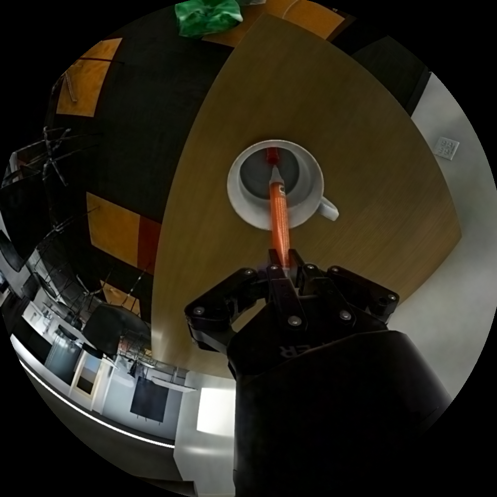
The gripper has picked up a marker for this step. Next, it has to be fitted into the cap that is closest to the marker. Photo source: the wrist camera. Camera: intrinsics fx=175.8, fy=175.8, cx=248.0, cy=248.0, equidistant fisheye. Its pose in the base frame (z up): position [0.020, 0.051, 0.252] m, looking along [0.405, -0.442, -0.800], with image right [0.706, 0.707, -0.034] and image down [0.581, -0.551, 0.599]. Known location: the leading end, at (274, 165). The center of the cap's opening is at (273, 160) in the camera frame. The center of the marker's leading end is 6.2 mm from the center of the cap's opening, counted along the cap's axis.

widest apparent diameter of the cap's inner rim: 10 px
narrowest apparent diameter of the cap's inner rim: 7 px

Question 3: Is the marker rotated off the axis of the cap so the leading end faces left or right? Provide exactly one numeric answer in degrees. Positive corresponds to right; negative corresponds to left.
-1

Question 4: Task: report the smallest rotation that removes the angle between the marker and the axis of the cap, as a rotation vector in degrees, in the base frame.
[1, 0, 0]
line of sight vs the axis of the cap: 49 degrees

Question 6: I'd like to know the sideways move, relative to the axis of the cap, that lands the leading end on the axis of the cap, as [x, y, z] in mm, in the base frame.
[-2.3, -0.4, 1.2]
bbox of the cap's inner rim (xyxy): [267, 157, 278, 164]

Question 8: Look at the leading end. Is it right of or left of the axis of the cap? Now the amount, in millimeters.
right, 2 mm
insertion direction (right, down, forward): [0.01, -0.97, 0.22]
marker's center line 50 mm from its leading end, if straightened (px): (277, 201)
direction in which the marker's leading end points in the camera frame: [0.00, -0.97, 0.24]
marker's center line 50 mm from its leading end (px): (278, 201)
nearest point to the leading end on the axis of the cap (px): (273, 164)

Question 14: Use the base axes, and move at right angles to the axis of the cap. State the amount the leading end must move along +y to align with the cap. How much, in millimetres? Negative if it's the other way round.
0
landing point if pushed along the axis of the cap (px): (274, 161)
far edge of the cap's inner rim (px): (273, 164)
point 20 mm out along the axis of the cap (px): (274, 173)
